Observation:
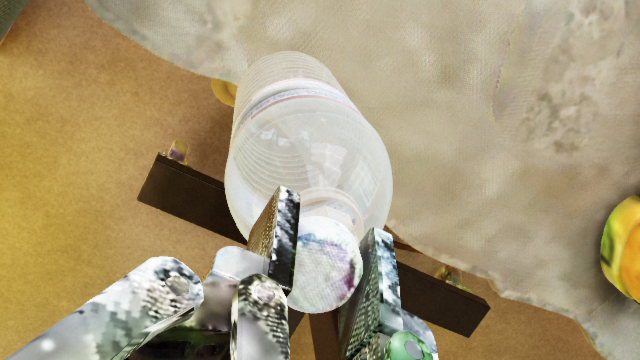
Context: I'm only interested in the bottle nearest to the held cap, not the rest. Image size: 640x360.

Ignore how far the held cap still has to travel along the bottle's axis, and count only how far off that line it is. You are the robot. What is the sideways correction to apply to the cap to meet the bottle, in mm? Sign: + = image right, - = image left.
+4.3 mm
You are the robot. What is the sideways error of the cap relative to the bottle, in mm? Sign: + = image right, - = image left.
-4.3 mm
